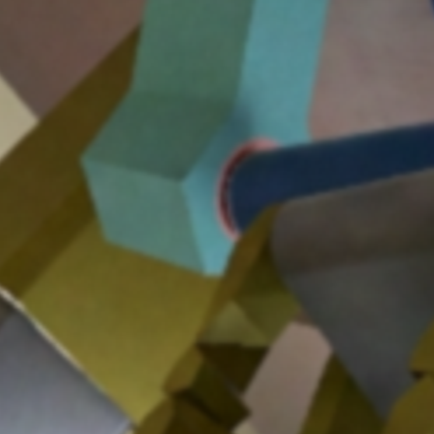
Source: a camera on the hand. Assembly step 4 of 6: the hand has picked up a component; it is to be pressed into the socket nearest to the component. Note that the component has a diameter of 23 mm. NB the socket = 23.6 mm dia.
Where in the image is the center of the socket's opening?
x=257, y=192
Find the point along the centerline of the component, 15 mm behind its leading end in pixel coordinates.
x=309, y=195
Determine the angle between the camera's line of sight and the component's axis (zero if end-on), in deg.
43 degrees
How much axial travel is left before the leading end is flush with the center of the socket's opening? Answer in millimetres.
9.8 mm
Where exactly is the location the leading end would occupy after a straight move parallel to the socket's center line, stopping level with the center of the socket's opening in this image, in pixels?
x=234, y=194
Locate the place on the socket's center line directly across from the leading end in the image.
x=286, y=199
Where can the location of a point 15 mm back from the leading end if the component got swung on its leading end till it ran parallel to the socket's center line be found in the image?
x=309, y=212
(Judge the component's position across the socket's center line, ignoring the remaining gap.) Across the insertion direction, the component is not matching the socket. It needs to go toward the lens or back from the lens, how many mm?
Back from the lens, 7.3 mm.
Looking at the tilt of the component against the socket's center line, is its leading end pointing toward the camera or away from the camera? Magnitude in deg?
away, 3 degrees
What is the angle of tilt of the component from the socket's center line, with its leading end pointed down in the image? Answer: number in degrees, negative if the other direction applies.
13
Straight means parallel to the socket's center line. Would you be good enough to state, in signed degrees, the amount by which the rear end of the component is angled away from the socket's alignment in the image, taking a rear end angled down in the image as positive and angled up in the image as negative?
-13°
